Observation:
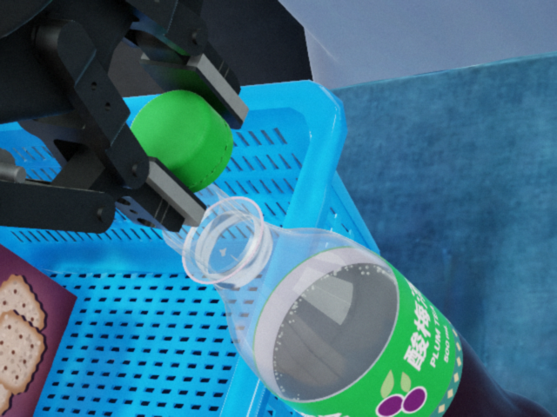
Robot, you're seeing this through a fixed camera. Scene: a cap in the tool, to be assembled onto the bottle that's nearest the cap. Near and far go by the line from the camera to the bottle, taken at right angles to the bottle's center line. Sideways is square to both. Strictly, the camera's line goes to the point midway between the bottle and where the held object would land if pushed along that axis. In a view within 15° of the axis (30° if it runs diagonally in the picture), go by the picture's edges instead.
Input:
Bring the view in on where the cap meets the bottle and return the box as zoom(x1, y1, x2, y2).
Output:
zoom(120, 50, 410, 340)
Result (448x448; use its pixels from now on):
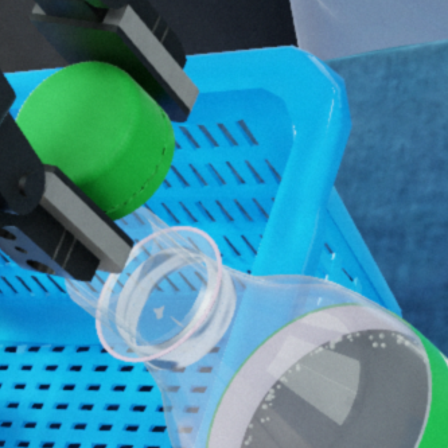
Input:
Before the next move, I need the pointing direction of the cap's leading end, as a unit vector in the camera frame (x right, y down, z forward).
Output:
[0.42, 0.44, 0.79]
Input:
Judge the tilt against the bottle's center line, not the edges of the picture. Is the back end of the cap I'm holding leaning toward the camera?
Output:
Yes.
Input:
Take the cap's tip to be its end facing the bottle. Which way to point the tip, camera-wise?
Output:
Toward the camera.
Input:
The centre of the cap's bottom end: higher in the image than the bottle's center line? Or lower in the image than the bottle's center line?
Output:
higher
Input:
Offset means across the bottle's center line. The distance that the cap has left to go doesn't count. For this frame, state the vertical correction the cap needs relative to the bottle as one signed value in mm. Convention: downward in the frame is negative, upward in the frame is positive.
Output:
-15.1 mm
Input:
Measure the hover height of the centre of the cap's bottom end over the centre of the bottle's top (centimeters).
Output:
1.13
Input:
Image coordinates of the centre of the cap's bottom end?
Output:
(109,159)
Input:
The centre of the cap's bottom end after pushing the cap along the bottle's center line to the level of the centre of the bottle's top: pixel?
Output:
(141,187)
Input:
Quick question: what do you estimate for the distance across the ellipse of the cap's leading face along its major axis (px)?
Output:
146
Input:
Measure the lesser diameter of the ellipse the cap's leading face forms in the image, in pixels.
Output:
110
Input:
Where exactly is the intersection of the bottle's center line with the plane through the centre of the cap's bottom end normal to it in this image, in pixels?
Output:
(79,229)
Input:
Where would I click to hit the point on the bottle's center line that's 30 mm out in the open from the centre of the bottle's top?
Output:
(23,183)
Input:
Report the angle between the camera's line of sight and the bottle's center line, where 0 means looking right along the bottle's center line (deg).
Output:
50
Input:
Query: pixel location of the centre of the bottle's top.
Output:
(111,255)
